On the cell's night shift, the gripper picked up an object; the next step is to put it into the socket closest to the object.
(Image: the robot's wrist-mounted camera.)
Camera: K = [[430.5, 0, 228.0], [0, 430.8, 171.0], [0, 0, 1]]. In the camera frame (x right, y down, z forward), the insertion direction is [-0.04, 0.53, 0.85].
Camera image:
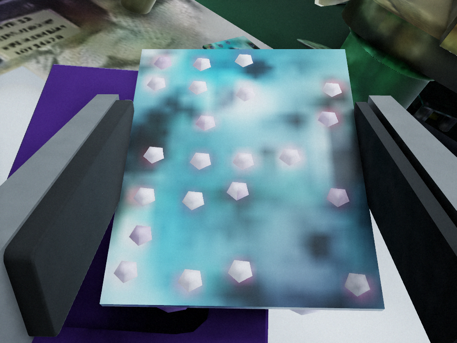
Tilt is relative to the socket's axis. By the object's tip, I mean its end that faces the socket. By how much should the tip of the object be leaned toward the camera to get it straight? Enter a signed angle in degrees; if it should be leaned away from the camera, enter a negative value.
2°

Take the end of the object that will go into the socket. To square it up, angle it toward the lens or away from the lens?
Toward the lens

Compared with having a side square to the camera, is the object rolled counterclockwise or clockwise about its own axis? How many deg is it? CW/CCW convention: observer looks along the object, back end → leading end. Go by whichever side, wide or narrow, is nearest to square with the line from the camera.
clockwise, 1°

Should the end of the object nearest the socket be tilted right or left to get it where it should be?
left

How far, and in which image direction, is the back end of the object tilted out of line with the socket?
4° to the left

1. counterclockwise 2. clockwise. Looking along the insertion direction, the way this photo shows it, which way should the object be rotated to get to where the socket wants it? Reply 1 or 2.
2

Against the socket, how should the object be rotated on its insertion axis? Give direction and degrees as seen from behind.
Clockwise 2°
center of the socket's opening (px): (132, 209)
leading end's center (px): (240, 199)
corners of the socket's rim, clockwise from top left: (77, 112), (226, 124), (207, 338), (7, 322)
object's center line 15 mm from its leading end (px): (240, 162)
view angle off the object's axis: 26°
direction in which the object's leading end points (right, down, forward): [0.02, 0.50, 0.87]
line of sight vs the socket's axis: 29°
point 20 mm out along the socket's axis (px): (115, 156)
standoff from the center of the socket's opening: 2 mm
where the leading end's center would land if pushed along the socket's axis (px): (239, 203)
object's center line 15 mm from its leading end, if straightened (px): (245, 159)
